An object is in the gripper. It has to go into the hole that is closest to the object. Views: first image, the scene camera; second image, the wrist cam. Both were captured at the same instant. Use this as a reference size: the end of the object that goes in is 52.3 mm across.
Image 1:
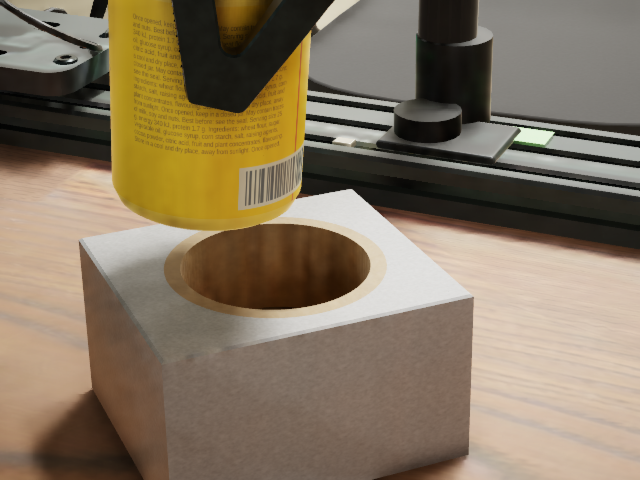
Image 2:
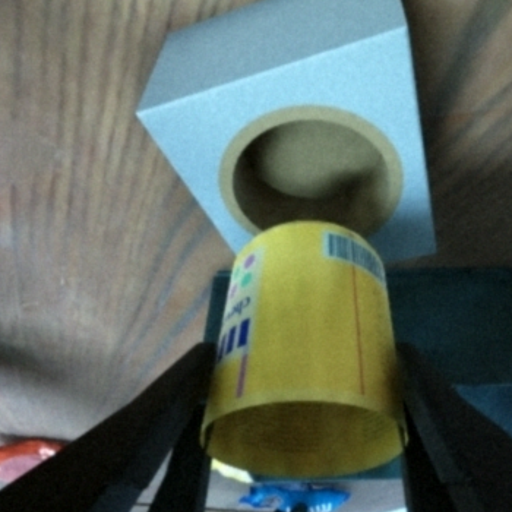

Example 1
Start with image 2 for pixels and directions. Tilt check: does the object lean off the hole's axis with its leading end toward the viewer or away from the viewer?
Away
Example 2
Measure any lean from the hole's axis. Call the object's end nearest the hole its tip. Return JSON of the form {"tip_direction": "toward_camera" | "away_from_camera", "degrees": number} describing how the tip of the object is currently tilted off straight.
{"tip_direction": "away_from_camera", "degrees": 3.7}
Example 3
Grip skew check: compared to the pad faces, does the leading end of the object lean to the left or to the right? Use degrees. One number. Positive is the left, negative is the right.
+0.1
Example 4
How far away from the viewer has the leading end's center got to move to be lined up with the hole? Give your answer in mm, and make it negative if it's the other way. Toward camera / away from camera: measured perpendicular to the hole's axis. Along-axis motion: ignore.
-17.9
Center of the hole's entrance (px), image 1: [275, 264]
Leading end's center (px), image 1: [206, 198]
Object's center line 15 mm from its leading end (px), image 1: [207, 145]
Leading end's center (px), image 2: [309, 270]
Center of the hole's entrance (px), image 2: [311, 191]
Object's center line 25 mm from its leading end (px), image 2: [307, 328]
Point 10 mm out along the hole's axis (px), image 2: [311, 211]
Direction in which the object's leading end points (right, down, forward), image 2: [-0.02, -0.80, 0.61]
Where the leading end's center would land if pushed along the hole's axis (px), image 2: [309, 229]
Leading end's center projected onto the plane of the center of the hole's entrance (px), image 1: [210, 265]
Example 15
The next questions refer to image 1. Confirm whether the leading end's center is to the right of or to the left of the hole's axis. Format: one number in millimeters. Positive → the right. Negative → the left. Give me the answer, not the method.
-17.9
